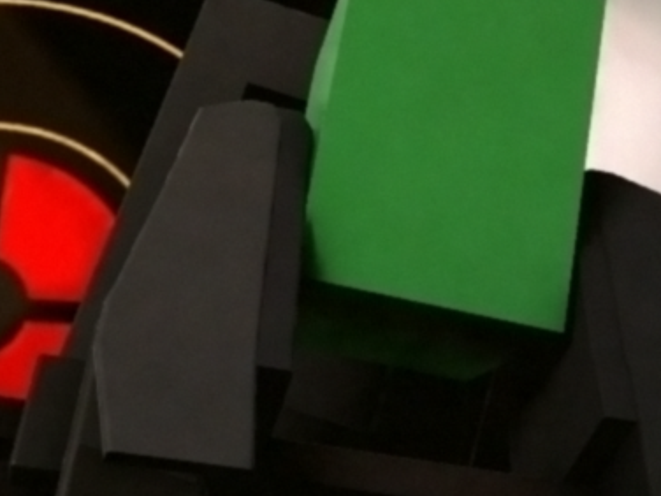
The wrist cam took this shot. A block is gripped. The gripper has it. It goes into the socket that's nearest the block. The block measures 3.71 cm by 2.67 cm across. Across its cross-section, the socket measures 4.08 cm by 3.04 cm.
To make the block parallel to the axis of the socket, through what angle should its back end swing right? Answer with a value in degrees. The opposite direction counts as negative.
-4

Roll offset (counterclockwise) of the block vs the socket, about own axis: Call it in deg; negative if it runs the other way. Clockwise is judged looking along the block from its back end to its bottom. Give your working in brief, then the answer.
Across its bottom, its midline runs from (287, 196) to (488, 241)
Matched to the socket, that would run from (291, 185) to (485, 253)
So it's rolled about 7° counterclockwise
Answer: +7

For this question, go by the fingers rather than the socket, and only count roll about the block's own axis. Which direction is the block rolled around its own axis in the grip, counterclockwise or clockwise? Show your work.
Across its bottom, its midline runs from (287, 196) to (488, 241)
Square in the fingers, that would run from (287, 201) to (489, 236)
So it's rolled about 3° clockwise
Answer: Clockwise

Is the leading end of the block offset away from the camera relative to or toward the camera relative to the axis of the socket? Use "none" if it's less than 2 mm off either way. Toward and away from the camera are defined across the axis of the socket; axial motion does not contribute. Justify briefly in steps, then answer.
Bottom at (389, 219), socket at (307, 249)
Gap along the axis ≈ 5.1 mm
Pushed straight in, it lands at (383, 232)
Its miss has a component of 40.8 px away from the camera
Scale that way ≈ 7.17 px/mm
Offset = 40.8 / 7.17 = 5.7 mm
Answer: Away

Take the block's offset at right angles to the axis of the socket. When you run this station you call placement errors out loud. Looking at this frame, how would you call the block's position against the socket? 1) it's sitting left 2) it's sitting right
2

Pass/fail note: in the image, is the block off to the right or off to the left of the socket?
Off to the right

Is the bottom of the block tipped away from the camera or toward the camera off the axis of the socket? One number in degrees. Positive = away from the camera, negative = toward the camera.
+4
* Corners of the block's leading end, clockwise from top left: (315, 65), (508, 110), (467, 382), (258, 338)
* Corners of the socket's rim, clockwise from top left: (247, 82), (458, 150), (374, 435), (141, 360)
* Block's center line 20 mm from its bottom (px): (421, 176)
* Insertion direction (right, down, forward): [-0.12, 0.38, 0.92]
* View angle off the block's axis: 18°
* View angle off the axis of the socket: 19°
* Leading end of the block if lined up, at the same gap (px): (310, 237)
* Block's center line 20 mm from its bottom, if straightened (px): (413, 160)
